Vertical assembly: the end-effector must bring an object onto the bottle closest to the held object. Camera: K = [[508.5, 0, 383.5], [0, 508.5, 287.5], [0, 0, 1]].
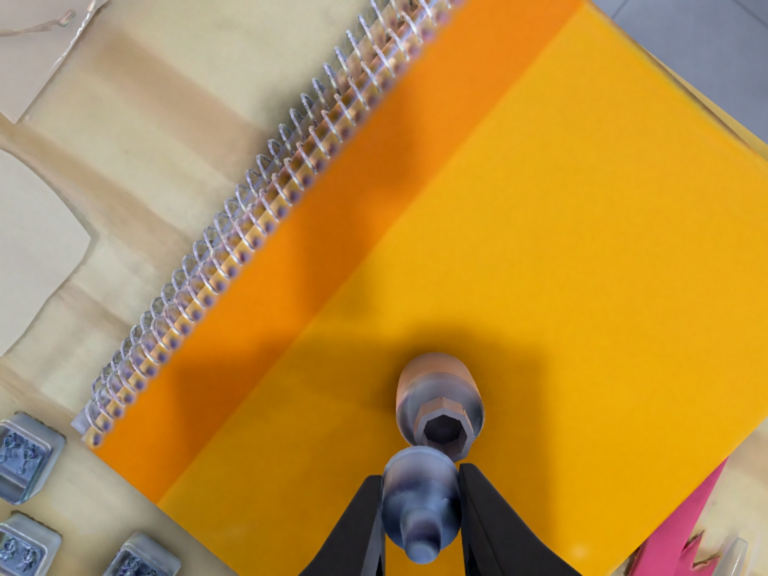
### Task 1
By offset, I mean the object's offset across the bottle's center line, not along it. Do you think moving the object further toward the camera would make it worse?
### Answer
No
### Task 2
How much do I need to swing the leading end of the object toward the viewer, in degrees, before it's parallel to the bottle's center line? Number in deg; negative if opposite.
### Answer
-5
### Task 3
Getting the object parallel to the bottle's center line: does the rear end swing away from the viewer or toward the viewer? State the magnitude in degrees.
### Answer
toward, 5 degrees
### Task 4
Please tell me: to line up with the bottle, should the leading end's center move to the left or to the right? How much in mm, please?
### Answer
right, 6 mm
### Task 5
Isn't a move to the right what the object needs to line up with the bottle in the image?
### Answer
Yes
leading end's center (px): (421,482)
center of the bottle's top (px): (444,436)
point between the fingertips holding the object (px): (420,493)
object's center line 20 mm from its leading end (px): (422,544)
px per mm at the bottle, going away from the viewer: 4.6
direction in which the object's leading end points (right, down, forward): [0.06, -0.16, 0.99]
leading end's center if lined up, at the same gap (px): (444,439)
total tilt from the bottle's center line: 5 degrees
